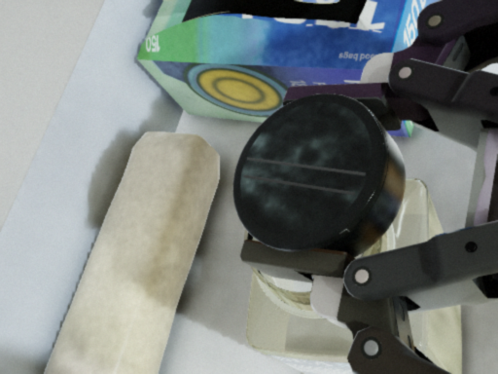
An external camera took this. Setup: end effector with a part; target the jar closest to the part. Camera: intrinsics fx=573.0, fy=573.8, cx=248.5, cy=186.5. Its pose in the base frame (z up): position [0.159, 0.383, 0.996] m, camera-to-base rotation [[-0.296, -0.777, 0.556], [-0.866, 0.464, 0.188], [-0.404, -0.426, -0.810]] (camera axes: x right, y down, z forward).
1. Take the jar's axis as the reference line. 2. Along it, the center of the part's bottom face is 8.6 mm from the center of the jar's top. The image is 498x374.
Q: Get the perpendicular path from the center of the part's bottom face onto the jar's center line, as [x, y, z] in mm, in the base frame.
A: [-4.8, 13.7, 0.0]

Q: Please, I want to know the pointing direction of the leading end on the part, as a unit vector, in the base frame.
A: [-0.05, -0.14, -0.99]

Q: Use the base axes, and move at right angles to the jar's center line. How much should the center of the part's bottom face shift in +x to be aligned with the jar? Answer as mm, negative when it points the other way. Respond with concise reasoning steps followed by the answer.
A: Move right ≈ -11.4 mm, along [-0.32, -0.95, 0.00]
Move down in the image ≈ 9.0 mm, along [-0.95, 0.32, 0.00]
x: -11.4 × -0.32 + 9.0 × -0.95 = -4.9 mm
=> -4.9

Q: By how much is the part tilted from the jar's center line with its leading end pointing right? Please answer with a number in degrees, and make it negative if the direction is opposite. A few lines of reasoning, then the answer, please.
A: Leading end at (328, 190)
10 mm back along its center line: (315, 178)
If it were straight, that would be at (319, 177)
The difference has a component of 4.4 px left
At about 2.96 px/mm, that's 4.4 / 2.96 = 1.5 mm
Its upper end leans asin(1.5 / 10) = 9° that way, so its leading end points right
=> 9

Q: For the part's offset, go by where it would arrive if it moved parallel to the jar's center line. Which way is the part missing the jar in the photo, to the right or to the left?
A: It's missing it to the right.

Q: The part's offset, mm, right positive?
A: 11.4 mm

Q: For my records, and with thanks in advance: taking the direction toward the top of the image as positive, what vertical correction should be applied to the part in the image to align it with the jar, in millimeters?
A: -9.0 mm

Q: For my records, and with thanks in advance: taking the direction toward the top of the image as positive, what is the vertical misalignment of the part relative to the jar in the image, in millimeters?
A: +9.0 mm

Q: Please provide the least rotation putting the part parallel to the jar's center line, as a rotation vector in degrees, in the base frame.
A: [8, -3, 0]
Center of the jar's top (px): (306, 228)
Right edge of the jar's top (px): (374, 217)
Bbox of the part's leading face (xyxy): [260, 119, 406, 267]
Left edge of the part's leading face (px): (260, 208)
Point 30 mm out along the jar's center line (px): (275, 193)
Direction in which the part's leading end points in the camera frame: [0.54, 0.39, 0.75]
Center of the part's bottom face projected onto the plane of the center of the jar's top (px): (335, 200)
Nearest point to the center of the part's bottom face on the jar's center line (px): (298, 219)
